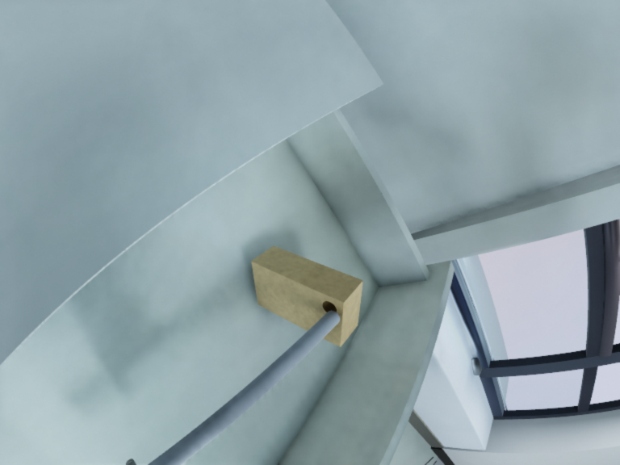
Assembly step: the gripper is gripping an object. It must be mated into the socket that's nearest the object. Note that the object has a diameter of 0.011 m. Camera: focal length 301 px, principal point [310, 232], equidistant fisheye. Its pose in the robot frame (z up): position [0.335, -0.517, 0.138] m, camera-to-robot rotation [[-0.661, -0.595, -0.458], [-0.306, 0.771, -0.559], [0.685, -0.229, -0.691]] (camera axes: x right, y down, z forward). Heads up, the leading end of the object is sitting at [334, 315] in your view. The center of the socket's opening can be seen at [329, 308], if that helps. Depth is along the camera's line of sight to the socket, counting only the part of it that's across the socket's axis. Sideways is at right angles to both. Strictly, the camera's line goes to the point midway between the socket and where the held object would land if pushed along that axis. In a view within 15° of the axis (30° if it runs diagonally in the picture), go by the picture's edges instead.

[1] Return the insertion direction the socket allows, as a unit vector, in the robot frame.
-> [-0.46, -0.89, 0.00]
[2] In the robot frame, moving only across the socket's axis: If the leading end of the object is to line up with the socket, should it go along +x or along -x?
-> +x
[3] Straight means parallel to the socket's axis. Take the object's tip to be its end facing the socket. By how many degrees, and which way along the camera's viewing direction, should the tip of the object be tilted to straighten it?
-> 4° away from the camera
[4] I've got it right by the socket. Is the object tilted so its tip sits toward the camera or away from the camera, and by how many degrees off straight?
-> Tip toward the camera, 4°
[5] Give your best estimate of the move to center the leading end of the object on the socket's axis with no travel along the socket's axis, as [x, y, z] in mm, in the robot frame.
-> [5.1, -2.6, -3.3]
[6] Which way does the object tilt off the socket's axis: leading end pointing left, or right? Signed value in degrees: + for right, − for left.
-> 3
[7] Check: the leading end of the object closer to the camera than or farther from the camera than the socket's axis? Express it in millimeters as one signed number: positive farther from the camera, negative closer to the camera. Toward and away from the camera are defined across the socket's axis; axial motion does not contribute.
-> 0.2
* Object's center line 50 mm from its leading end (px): [289, 359]
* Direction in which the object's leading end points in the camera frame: [0.63, -0.42, 0.65]
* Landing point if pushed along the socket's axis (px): [336, 314]
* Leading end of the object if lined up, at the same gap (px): [328, 309]
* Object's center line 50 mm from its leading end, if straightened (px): [293, 361]
